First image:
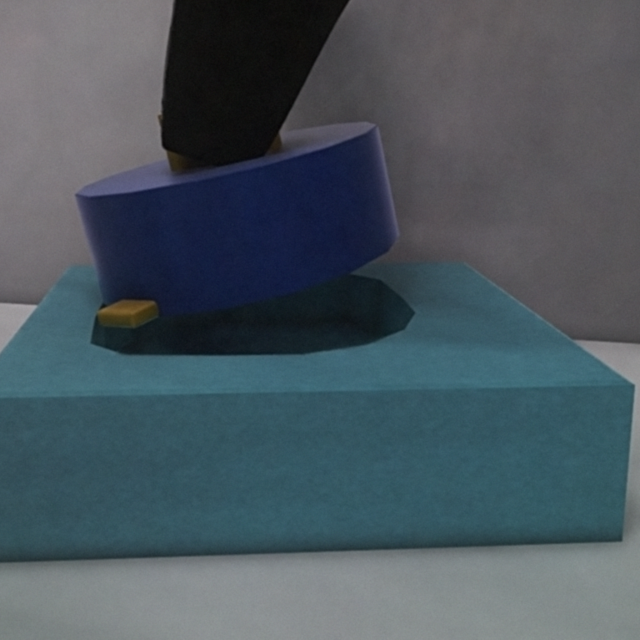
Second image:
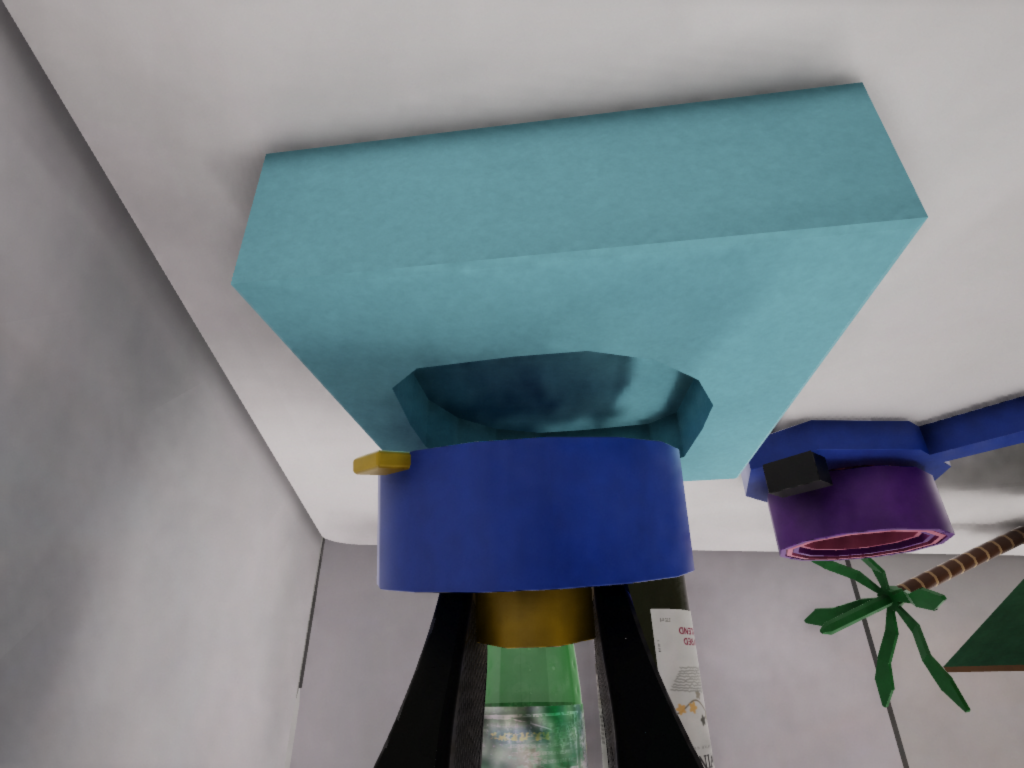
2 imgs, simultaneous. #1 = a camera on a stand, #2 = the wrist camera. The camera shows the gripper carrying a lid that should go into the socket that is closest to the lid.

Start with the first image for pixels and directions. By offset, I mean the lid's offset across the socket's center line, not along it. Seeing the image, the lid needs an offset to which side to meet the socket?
The right

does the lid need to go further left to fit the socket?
no

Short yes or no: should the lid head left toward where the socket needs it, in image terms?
No

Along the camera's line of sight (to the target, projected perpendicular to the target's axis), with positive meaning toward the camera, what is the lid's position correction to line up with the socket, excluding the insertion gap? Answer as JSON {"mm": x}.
{"mm": 8.3}

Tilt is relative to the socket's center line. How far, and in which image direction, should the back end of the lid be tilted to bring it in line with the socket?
12.8° to the right

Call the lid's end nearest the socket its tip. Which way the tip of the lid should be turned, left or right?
It should be turned to the left.
